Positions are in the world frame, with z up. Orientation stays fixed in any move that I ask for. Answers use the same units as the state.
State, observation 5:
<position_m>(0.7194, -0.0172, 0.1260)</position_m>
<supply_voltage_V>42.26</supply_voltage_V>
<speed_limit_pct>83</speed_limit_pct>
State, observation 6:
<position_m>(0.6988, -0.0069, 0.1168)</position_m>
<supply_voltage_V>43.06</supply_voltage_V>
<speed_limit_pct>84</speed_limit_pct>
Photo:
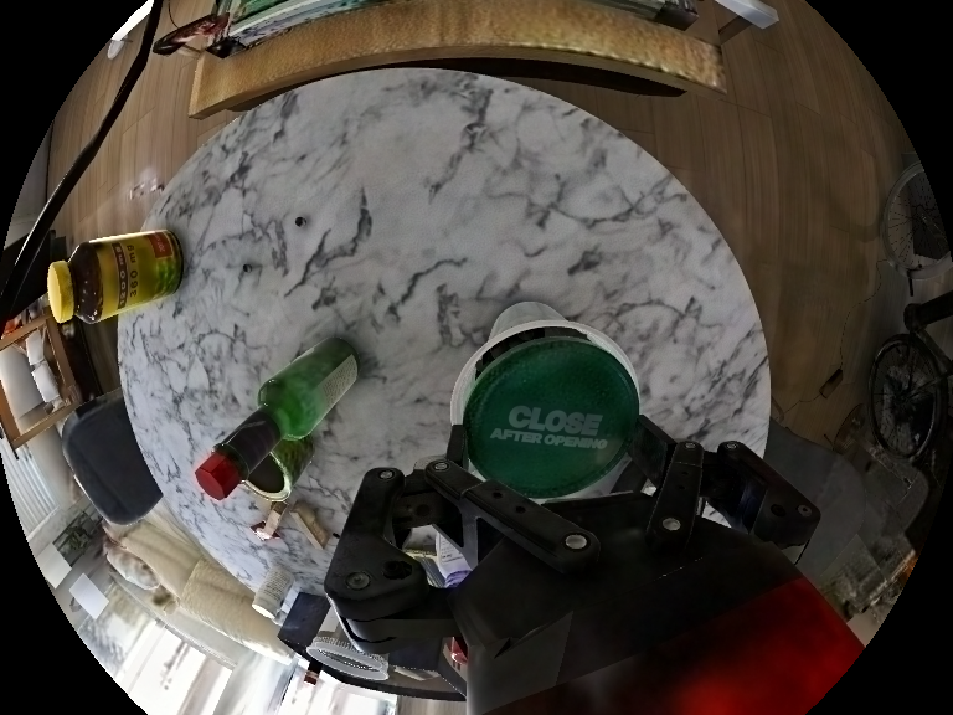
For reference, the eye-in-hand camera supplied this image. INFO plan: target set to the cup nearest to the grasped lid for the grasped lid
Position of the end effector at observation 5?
(0.7194, -0.0172, 0.1260)
